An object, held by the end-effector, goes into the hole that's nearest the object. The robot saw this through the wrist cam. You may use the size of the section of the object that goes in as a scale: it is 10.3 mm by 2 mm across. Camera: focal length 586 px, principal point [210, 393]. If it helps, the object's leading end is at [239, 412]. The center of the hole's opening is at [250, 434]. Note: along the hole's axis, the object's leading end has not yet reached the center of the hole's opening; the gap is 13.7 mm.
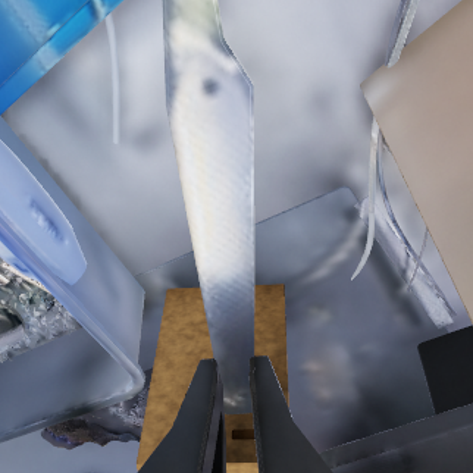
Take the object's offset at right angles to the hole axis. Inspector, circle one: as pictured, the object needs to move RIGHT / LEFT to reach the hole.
Right

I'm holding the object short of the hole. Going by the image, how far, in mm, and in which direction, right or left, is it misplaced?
2.9 mm, left

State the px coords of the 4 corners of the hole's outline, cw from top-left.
[231, 429], [269, 429], [269, 439], [231, 439]

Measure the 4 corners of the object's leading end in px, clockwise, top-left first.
[224, 410], [254, 408], [255, 414], [224, 415]

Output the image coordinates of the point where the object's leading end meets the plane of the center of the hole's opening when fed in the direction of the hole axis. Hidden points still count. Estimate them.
[242, 439]

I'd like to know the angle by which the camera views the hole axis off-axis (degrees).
38

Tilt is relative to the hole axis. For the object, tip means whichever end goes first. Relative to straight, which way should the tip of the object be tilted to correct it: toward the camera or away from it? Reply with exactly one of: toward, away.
toward

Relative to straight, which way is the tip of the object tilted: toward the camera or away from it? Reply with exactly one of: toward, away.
away

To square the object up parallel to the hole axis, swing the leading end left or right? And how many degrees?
0 degrees

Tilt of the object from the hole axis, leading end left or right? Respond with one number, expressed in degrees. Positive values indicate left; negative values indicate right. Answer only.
0

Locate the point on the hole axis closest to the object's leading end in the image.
[248, 407]

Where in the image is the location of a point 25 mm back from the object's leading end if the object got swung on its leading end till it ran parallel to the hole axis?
[234, 354]

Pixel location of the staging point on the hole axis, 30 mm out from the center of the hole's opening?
[245, 370]

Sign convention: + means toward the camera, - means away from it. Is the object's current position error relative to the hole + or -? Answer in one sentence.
The error is +.

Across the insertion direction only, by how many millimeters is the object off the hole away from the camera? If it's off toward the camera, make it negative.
-1.8 mm

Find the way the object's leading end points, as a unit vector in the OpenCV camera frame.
[0.09, 0.60, 0.79]

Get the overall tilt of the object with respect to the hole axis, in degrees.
5
